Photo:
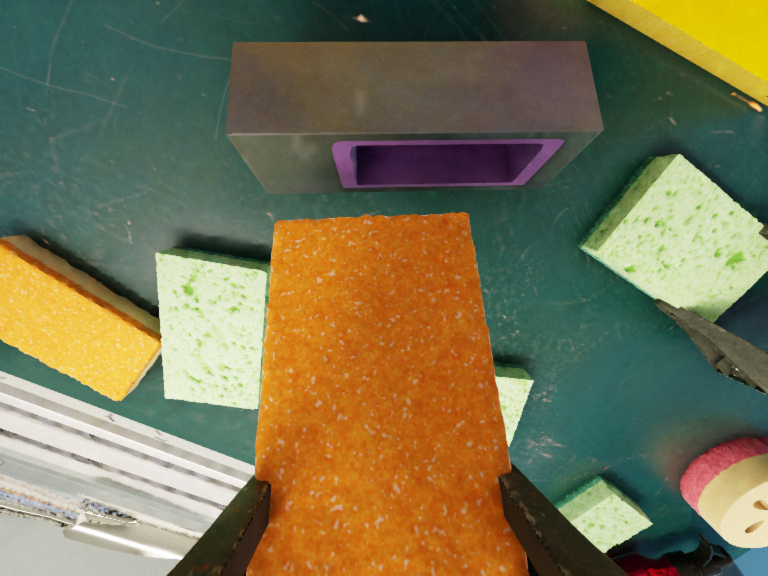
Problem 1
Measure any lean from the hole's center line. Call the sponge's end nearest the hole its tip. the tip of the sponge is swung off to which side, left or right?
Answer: left
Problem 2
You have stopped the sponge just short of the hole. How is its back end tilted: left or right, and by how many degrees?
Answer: Right, 1.9°
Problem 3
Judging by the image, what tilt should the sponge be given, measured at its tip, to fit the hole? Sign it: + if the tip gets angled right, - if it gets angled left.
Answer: 1.9°
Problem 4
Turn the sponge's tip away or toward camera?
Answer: toward
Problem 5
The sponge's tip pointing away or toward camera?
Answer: away
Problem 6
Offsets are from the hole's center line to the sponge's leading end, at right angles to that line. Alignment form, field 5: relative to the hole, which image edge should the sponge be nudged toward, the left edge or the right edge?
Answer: Right edge
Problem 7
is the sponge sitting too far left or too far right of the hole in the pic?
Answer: too far left
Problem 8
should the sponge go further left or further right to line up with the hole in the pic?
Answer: further right
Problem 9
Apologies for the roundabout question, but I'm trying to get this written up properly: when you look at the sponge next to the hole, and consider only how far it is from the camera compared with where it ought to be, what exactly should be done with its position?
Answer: Move it farther from the camera
